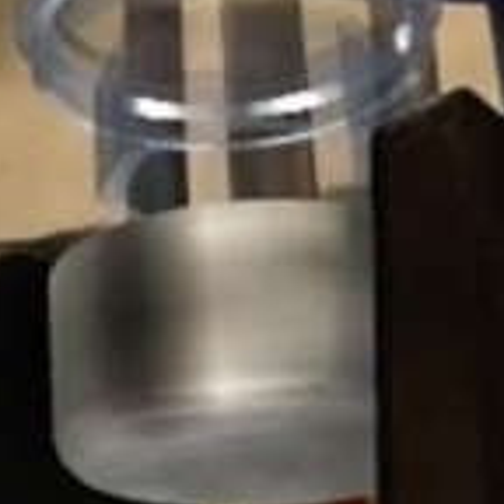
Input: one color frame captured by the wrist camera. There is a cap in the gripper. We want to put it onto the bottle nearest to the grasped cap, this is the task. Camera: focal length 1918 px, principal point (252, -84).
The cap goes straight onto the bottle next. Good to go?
No. Move the cap 4.0 mm further from the camera. Then guide it straight on.

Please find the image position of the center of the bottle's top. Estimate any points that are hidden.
(259, 185)

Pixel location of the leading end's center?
(257, 279)

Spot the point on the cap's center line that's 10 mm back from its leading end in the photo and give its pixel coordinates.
(266, 436)

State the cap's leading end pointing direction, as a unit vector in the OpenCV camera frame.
[-0.05, -0.86, 0.50]

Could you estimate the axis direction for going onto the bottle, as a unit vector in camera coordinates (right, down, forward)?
[-0.07, -0.85, 0.52]

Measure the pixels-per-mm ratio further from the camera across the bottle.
5.9

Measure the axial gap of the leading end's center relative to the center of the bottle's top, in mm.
8.1 mm

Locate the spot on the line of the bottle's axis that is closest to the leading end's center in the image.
(267, 300)

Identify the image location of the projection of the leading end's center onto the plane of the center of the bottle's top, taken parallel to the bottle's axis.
(249, 162)
